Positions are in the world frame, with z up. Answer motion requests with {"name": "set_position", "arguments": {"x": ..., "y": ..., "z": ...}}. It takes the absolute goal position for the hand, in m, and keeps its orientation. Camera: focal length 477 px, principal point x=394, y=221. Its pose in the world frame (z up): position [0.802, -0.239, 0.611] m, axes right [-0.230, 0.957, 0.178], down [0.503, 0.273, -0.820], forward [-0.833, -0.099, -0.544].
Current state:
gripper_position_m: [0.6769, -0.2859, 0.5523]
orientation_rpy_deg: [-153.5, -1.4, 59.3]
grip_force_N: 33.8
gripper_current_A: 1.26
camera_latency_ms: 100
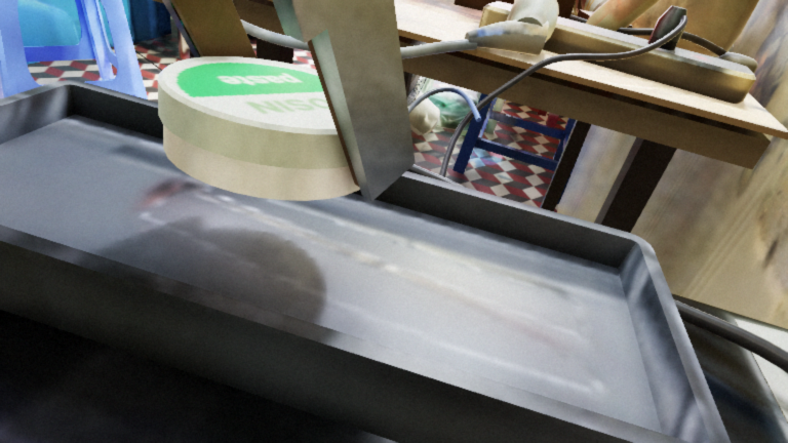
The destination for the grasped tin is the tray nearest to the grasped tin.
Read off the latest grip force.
33.8 N
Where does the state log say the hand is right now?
[0.6769, -0.2859, 0.5523]
